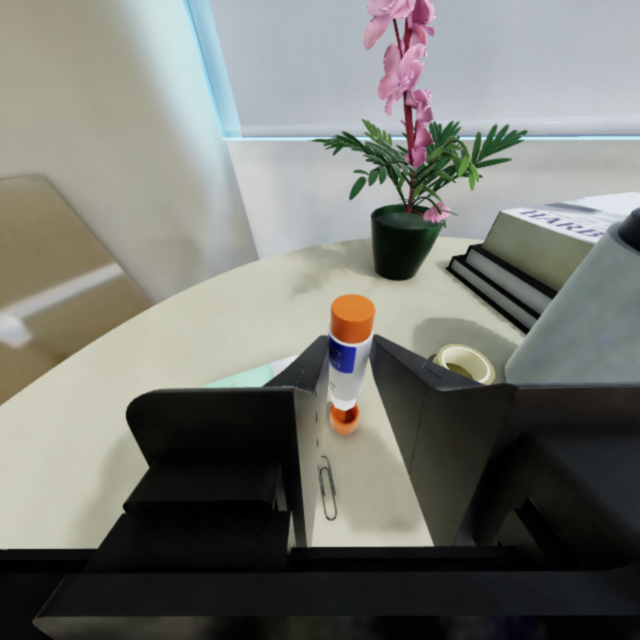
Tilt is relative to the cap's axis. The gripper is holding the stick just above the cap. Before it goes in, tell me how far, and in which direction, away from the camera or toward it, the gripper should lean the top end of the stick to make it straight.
2 degrees, toward the camera

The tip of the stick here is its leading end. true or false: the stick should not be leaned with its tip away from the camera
false

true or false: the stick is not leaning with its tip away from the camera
true

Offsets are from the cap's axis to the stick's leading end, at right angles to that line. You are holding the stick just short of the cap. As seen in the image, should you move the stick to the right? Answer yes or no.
Yes

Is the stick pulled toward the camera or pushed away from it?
pulled

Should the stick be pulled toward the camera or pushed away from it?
pushed

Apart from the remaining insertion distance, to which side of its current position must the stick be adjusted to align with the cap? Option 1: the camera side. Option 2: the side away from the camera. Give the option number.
2
